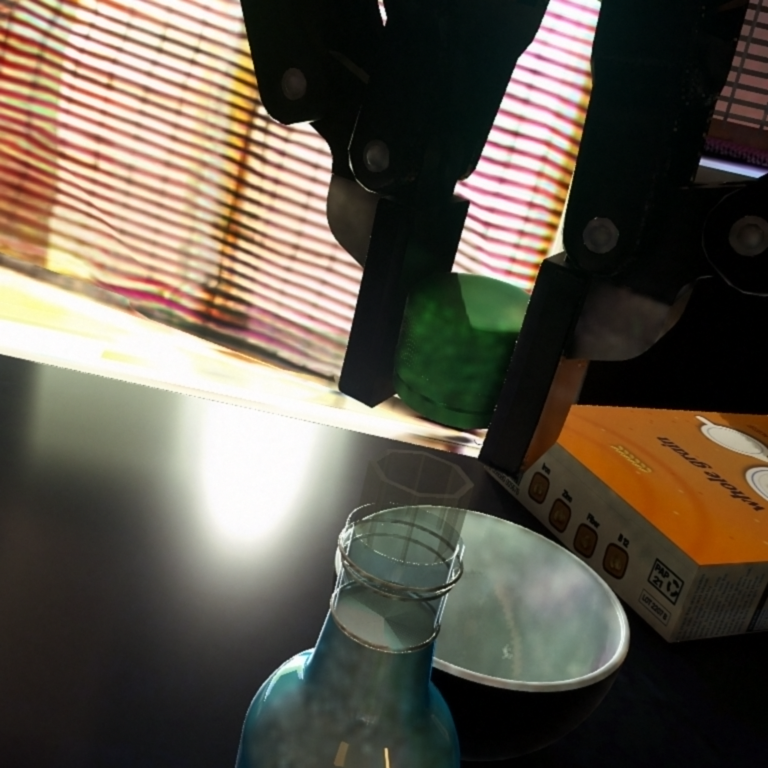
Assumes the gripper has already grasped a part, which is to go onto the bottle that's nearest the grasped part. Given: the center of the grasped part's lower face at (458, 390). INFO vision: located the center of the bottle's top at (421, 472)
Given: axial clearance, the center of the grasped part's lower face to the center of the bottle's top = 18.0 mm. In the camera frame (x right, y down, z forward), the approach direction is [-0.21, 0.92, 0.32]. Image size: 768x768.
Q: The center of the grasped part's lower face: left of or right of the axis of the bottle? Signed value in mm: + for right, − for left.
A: 2.8

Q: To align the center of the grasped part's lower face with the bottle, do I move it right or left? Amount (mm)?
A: Left, 2.8 mm

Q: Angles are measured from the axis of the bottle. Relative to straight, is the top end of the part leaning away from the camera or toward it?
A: It leans 13 degrees toward the camera.

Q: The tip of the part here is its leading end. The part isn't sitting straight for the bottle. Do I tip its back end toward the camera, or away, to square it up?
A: Away

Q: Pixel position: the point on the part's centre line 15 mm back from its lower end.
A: (475, 319)

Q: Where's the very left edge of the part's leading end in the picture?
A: (393, 374)

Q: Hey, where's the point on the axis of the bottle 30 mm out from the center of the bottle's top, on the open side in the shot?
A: (459, 325)

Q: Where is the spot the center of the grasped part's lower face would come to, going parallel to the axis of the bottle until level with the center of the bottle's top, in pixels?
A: (435, 475)
